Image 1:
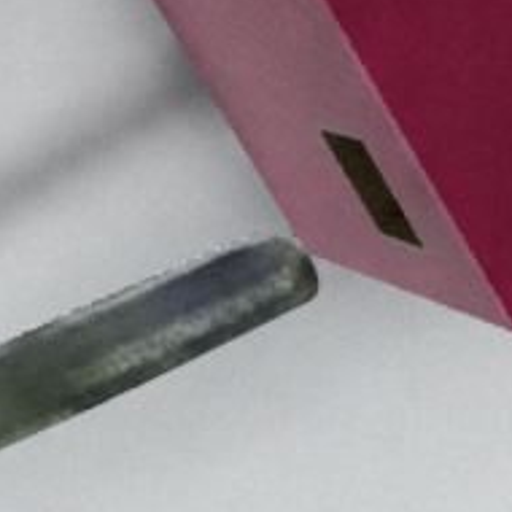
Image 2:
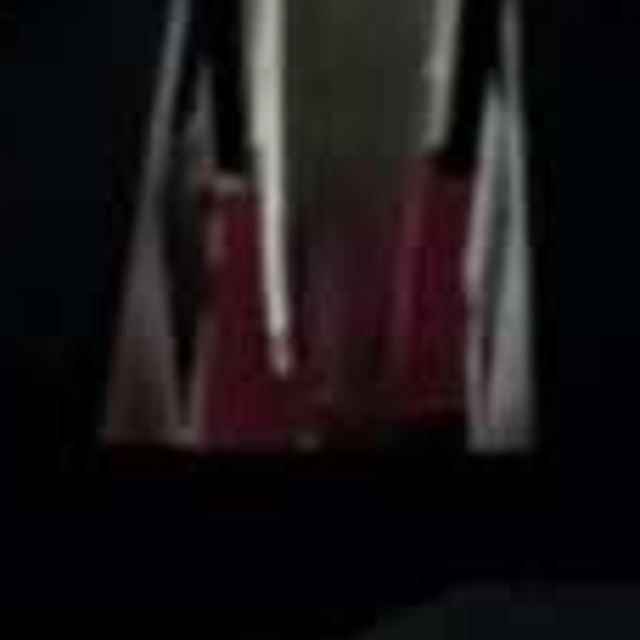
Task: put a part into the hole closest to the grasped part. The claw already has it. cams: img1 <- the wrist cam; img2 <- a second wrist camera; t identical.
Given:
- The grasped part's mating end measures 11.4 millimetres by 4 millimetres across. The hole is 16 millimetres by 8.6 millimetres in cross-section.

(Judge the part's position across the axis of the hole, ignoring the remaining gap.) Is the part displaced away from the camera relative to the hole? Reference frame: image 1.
Yes

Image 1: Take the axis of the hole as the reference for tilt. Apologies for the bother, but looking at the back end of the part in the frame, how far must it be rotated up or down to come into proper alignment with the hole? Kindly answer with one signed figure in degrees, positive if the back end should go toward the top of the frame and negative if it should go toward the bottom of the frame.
-9°

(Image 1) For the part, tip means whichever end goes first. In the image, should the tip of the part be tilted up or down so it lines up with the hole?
up

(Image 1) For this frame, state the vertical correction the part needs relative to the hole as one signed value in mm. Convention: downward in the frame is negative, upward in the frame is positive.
+2.4 mm
